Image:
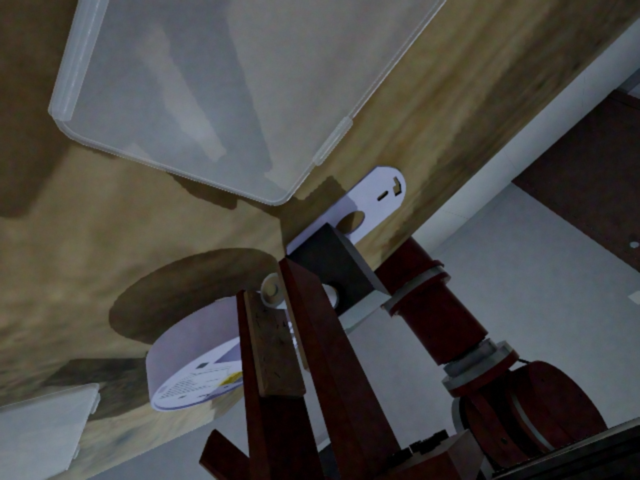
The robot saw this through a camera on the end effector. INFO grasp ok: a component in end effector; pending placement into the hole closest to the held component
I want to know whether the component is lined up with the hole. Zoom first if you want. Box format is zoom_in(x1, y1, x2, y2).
zoom_in(270, 230, 370, 330)
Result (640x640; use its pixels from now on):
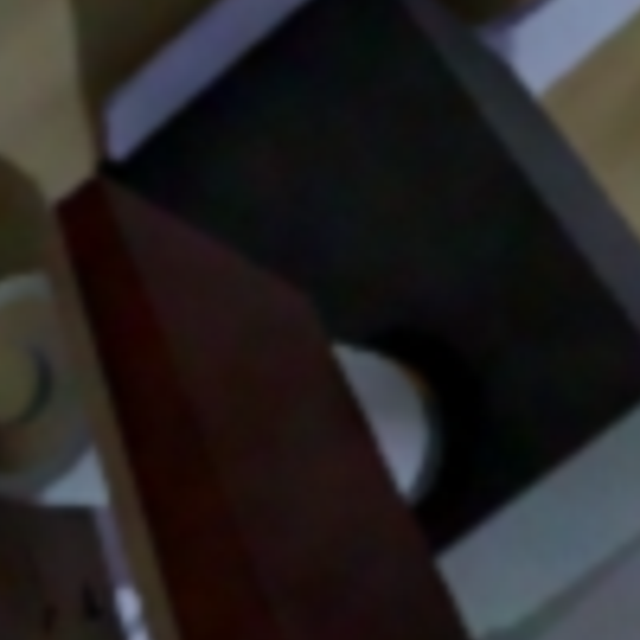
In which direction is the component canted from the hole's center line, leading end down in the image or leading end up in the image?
Up
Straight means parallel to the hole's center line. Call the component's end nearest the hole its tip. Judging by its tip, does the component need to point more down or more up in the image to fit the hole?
down
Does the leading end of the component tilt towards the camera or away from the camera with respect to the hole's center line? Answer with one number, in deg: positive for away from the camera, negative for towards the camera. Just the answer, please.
-1
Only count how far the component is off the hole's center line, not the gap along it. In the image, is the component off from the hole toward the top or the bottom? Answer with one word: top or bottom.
bottom
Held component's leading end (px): (372, 437)
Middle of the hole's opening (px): (401, 411)
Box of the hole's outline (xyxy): [326, 326, 480, 497]
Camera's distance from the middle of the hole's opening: 15.1 cm
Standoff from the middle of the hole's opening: 4 mm
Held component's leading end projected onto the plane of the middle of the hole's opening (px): (393, 442)
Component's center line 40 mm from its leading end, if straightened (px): (114, 381)
